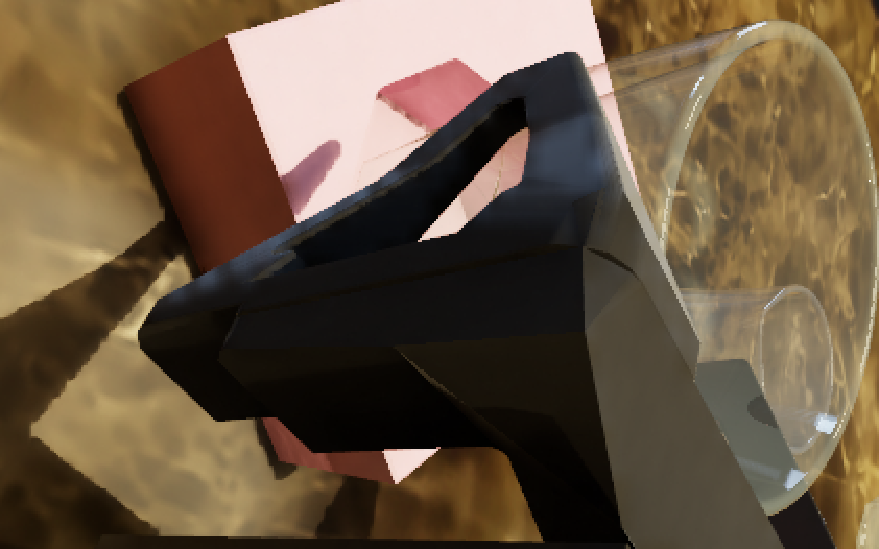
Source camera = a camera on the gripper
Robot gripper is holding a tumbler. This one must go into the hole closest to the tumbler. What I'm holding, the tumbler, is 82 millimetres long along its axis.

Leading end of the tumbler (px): (431, 265)
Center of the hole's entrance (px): (463, 210)
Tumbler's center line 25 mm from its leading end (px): (515, 267)
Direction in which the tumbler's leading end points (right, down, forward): [-0.65, -0.07, 0.76]
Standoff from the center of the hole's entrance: 2.8 mm
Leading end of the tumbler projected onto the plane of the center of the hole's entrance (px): (423, 266)

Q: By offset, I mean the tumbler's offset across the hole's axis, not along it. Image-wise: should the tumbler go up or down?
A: Up

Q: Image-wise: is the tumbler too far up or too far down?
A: Too far down

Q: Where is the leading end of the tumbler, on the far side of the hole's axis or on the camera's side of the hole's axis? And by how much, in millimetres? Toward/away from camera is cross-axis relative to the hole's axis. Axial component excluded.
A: 16.0 mm to the camera's side

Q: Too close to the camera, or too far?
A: Too close.

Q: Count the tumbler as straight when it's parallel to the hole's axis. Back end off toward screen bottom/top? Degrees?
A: Toward screen bottom, 4°

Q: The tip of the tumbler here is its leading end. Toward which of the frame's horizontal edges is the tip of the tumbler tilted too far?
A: Toward the top edge
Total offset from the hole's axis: 20.0 mm
